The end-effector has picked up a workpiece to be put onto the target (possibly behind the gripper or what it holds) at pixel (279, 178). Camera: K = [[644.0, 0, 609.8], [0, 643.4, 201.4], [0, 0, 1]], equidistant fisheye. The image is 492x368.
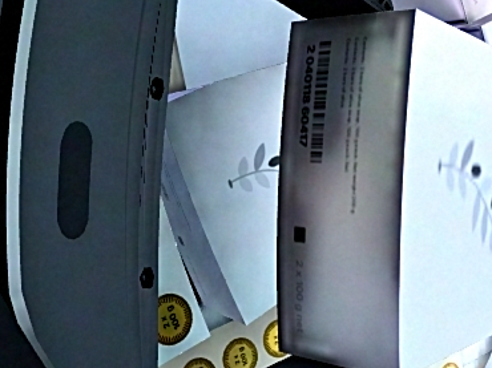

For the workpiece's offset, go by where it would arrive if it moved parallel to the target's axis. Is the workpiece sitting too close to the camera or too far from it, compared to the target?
Too close
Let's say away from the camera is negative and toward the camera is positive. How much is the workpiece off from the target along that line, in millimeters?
+7.2 mm
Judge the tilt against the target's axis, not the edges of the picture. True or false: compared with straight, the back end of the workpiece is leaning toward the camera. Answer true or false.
false
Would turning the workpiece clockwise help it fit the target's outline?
No.
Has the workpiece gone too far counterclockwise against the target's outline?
No
